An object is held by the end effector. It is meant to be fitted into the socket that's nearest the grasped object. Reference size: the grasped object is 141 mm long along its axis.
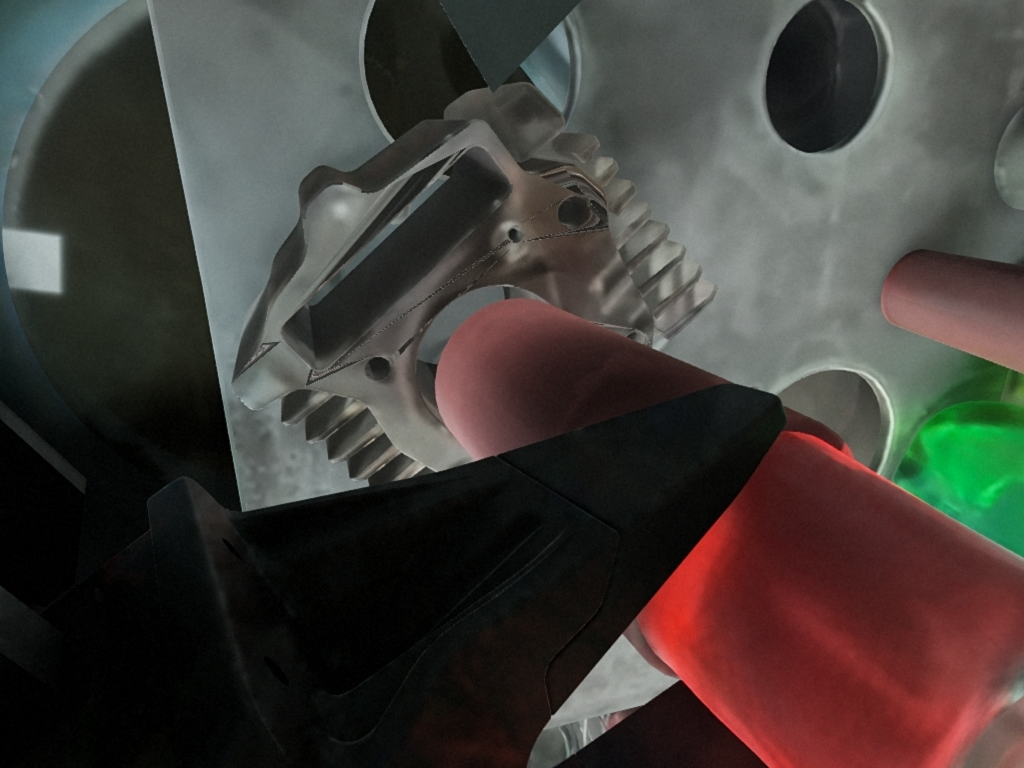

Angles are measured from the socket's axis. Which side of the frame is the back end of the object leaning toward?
Right
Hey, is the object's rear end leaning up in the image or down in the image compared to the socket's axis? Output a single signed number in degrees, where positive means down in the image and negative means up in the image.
-2
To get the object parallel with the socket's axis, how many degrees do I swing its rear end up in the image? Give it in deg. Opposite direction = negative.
-2
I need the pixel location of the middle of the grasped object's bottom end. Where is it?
[514, 379]
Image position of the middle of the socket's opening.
[497, 365]
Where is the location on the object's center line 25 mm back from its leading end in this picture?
[553, 408]
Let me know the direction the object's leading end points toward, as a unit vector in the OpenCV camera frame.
[-0.39, -0.30, 0.87]
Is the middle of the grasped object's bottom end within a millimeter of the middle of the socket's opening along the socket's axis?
no
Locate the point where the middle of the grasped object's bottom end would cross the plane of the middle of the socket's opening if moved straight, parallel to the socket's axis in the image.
[501, 365]
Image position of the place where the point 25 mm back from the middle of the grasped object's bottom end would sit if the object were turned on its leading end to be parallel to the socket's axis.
[544, 413]
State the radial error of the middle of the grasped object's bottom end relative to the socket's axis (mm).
1.4
